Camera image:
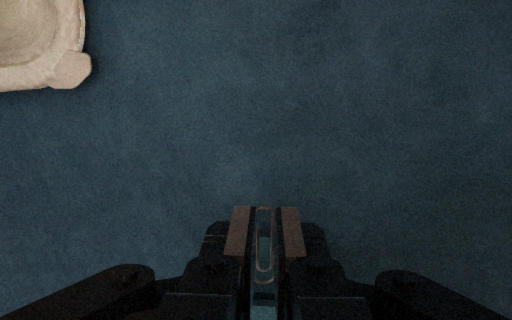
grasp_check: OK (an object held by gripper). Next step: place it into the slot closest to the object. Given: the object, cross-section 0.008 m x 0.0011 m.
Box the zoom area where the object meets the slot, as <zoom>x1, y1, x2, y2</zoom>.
<zoom>180, 170, 320, 310</zoom>
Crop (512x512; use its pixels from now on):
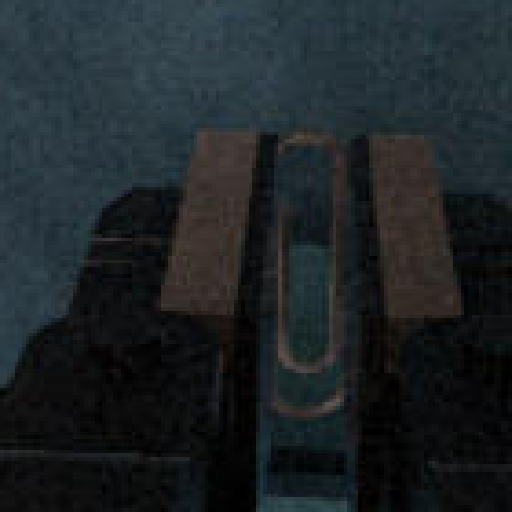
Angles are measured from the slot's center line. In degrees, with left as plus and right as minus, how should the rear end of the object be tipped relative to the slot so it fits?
+5°
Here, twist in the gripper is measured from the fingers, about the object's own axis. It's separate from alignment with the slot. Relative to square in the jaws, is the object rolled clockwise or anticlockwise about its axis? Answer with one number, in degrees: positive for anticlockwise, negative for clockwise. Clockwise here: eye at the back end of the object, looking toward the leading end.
13
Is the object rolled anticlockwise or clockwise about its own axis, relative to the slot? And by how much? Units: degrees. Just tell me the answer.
Anticlockwise, 23 degrees
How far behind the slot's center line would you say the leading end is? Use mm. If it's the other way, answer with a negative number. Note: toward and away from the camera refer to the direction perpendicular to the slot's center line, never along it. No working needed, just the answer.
0
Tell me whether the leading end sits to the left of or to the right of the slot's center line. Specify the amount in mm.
0 mm
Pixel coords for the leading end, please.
(308, 417)
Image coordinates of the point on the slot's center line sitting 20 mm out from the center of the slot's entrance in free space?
(292, 262)
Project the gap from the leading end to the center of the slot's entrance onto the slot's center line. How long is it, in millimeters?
5 mm
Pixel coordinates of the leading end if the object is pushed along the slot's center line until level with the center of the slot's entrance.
(312, 460)
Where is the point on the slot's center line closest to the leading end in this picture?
(306, 417)
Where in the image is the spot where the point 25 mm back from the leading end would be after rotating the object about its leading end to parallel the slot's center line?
(285, 162)
